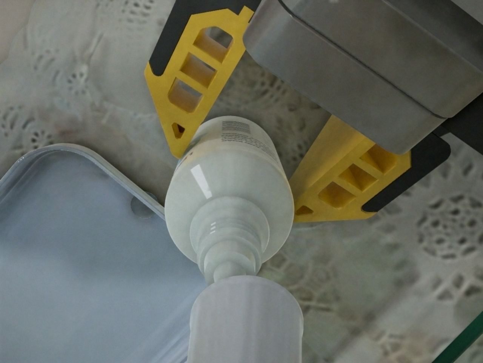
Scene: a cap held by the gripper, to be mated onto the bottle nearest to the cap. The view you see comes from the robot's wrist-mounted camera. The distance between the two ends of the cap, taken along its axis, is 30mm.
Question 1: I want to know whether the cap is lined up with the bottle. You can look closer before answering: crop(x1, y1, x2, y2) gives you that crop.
crop(180, 173, 370, 363)
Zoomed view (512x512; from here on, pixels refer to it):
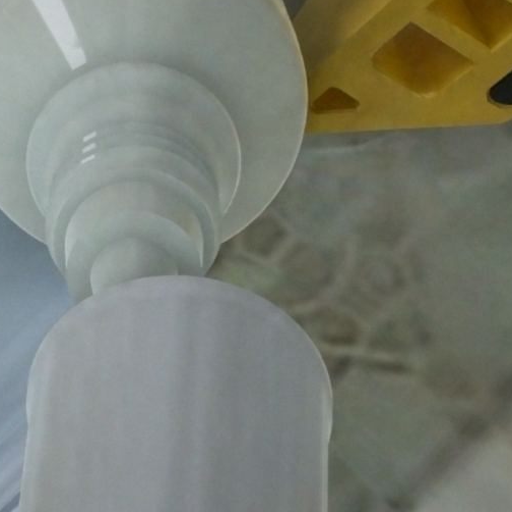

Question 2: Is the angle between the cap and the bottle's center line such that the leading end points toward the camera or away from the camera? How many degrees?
toward, 6.1 degrees

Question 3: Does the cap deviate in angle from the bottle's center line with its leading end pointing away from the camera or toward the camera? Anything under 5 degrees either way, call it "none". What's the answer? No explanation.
toward

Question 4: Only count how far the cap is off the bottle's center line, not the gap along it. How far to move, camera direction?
2.0 mm toward the camera.

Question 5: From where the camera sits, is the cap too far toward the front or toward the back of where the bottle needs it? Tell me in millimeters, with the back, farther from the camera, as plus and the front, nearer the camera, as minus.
+2.0 mm

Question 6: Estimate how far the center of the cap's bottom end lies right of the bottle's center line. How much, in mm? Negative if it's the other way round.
3.8

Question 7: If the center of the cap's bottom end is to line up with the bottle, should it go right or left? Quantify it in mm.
left, 3.8 mm

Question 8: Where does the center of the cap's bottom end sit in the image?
[179, 399]

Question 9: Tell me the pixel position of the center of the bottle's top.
[134, 308]

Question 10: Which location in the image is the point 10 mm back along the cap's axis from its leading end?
[174, 487]

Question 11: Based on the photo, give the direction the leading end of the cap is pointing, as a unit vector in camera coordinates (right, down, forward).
[0.05, -0.39, 0.92]

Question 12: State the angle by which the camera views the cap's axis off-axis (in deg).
39.2 degrees

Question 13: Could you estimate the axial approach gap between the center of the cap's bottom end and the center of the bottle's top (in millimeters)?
11.4 mm

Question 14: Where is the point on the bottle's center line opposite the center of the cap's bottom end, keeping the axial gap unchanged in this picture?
[132, 378]

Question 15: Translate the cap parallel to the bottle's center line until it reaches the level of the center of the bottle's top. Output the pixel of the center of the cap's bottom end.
[176, 327]

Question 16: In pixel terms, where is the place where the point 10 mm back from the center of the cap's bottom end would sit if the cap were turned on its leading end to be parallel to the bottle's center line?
[182, 476]
